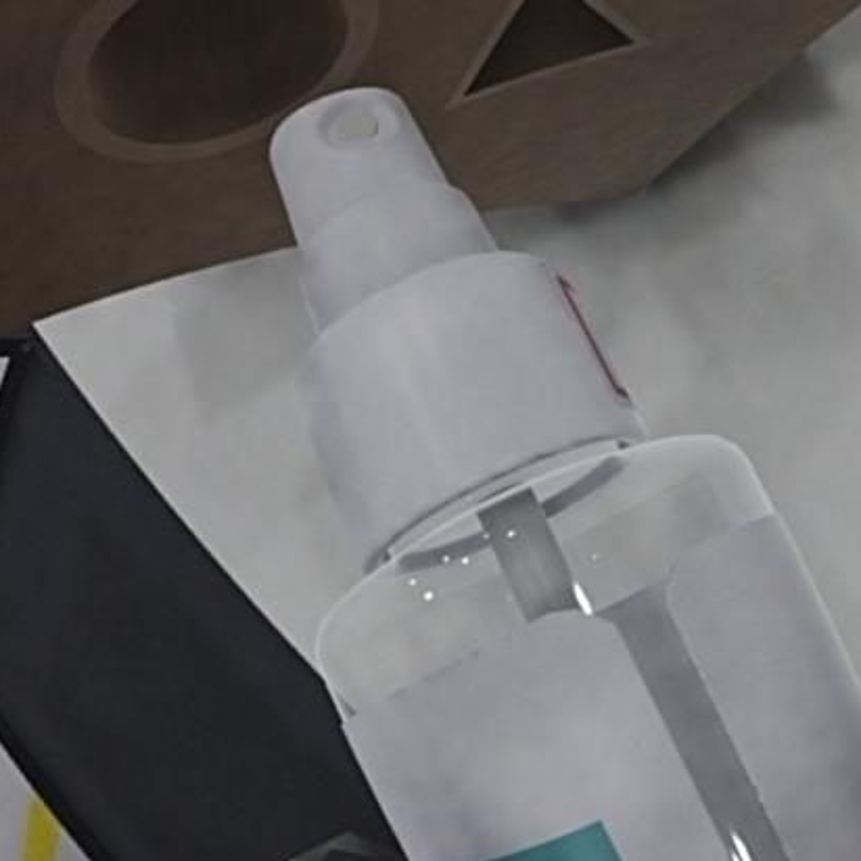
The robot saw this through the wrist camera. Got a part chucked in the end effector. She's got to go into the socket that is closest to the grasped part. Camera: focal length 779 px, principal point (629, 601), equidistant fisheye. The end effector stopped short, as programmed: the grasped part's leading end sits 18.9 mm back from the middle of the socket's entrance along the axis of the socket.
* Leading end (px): (337, 131)
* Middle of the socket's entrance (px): (218, 60)
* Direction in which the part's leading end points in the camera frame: [-0.44, -0.90, 0.02]
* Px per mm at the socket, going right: 8.7
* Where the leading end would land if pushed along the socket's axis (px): (298, 11)
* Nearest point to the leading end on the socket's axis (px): (250, 182)

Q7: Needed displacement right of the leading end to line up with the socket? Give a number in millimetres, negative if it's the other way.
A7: -10.2

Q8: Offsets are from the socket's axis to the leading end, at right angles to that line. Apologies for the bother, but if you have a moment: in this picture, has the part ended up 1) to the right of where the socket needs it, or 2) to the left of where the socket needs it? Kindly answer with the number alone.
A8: 1

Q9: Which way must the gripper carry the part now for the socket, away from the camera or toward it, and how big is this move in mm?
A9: Away from the camera, 3.8 mm.

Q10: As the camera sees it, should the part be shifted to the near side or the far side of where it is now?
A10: the far side

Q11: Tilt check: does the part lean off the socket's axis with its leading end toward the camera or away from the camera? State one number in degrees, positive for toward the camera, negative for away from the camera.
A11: -8
